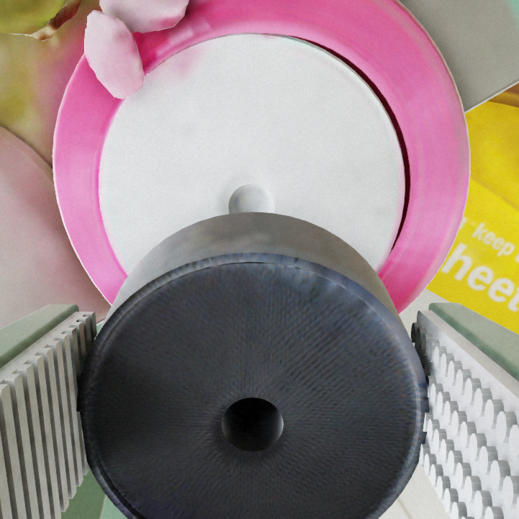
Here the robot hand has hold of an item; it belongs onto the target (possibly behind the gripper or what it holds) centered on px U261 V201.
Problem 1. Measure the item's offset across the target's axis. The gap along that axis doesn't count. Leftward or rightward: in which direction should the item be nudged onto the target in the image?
Rightward

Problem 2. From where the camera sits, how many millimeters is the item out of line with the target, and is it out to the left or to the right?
1.4 mm, to the left

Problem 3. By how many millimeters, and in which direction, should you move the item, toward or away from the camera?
15.9 mm toward the camera

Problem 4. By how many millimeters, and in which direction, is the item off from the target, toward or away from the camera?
15.9 mm away from the camera

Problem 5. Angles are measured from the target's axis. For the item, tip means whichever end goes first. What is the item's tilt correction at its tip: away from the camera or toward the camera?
The tip needs 9° toward the camera.
